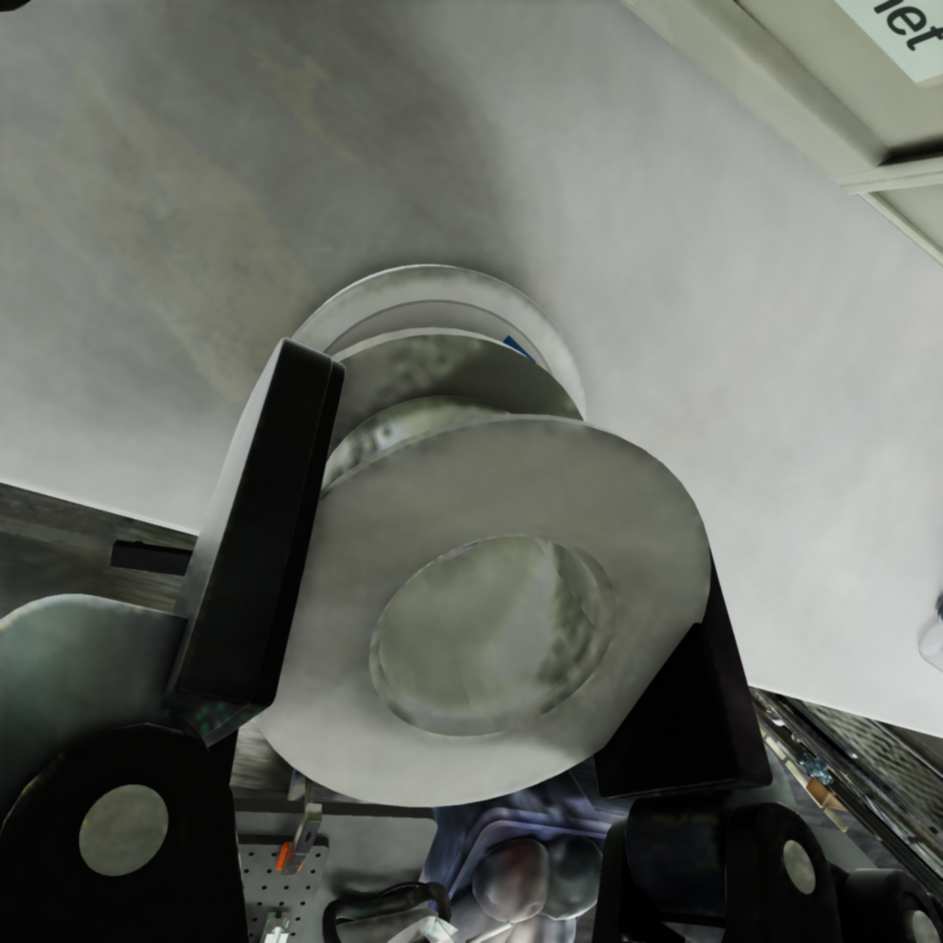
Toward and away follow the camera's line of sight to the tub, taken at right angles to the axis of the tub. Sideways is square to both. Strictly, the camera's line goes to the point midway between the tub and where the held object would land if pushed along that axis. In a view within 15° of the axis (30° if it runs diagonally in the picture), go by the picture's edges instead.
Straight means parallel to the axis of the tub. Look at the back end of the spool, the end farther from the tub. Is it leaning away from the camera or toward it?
Away
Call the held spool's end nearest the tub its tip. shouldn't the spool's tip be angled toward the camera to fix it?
no
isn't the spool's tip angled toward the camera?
yes
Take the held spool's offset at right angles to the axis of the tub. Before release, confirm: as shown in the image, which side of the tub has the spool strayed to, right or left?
Left
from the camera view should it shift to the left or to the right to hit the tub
to the right
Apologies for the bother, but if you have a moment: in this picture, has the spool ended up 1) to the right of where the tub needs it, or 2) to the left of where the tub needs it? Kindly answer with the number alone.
2
